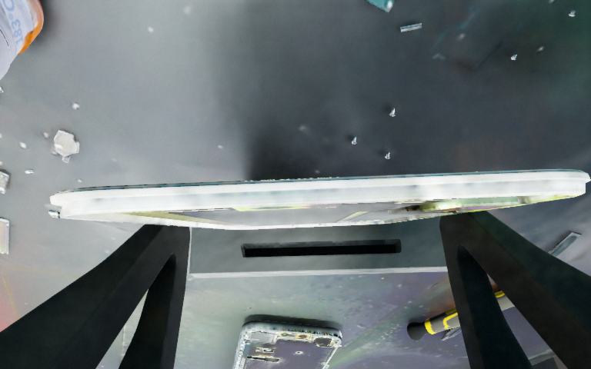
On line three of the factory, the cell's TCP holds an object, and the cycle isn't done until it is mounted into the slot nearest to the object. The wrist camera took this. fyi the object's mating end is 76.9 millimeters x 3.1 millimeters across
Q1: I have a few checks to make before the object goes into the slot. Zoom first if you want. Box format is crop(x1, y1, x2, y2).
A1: crop(160, 0, 510, 350)
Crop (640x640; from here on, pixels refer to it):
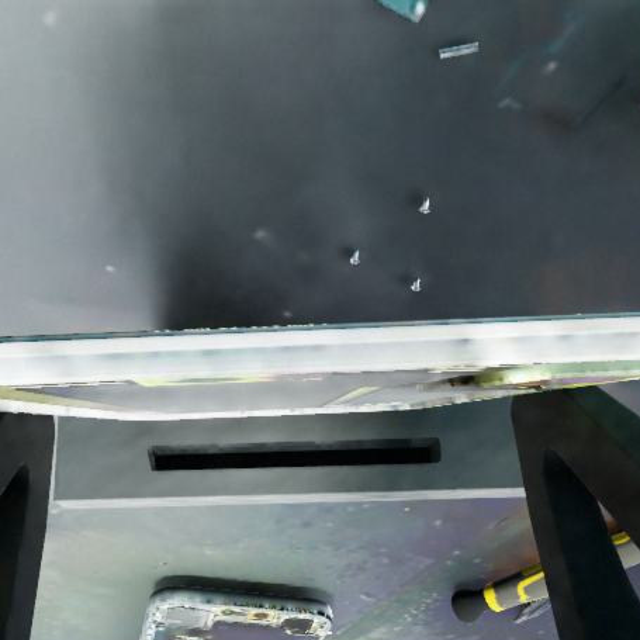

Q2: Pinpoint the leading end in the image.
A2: (275, 409)

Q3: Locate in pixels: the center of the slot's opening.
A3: (293, 454)

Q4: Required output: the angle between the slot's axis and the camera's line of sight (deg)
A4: 10.8°

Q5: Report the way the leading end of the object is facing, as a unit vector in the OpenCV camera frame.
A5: [0.01, 0.12, 0.99]

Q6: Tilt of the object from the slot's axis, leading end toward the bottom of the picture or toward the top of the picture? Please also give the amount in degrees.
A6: up, 12.4°

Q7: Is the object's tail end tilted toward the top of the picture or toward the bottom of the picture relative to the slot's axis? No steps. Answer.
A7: down

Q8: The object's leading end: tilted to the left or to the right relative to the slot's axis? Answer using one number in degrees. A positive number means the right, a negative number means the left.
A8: -0.7

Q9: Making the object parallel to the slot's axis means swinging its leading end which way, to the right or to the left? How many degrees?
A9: right, 0.7°

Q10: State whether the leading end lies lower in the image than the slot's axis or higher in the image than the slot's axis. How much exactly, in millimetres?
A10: higher, 12.0 mm
